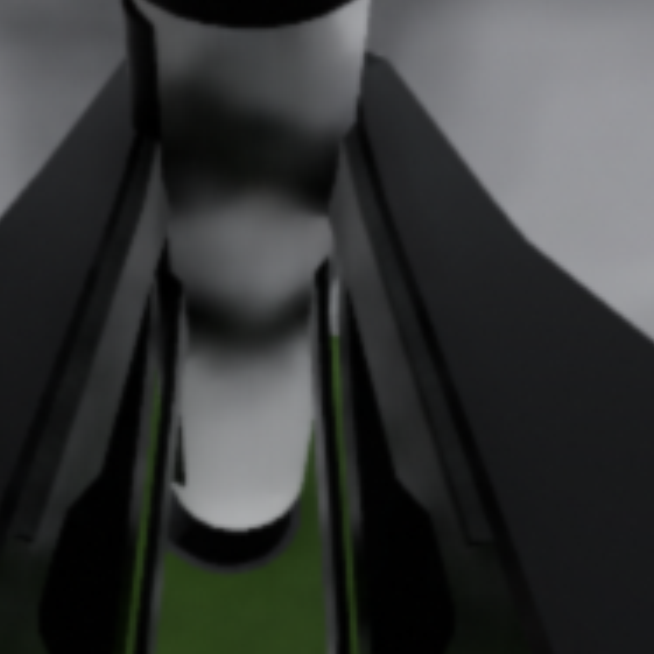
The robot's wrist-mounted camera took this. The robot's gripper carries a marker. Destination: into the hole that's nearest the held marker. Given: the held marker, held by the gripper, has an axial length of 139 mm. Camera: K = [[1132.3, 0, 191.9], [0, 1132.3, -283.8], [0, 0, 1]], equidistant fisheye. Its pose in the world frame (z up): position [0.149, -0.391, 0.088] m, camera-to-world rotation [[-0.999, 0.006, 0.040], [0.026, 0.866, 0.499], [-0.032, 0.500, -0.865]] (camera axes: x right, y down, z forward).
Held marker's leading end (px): (237,475)
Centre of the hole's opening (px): (225,510)
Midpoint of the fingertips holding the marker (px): (245,112)
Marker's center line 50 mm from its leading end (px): (242,292)
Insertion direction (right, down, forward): [0.03, 0.87, 0.50]
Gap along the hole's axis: 14.0 mm
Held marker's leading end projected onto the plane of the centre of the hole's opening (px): (236,510)

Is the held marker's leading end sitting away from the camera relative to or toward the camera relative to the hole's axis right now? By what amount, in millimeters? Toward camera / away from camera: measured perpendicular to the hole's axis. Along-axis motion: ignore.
Away, 0.1 mm

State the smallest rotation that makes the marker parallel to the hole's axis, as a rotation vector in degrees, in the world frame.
[0, 0, 0]

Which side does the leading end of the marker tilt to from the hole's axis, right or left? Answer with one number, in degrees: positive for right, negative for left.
0

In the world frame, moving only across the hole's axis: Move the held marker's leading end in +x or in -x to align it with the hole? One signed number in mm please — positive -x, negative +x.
-1.5
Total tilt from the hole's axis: 0°
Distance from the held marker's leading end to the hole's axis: 1.5 mm
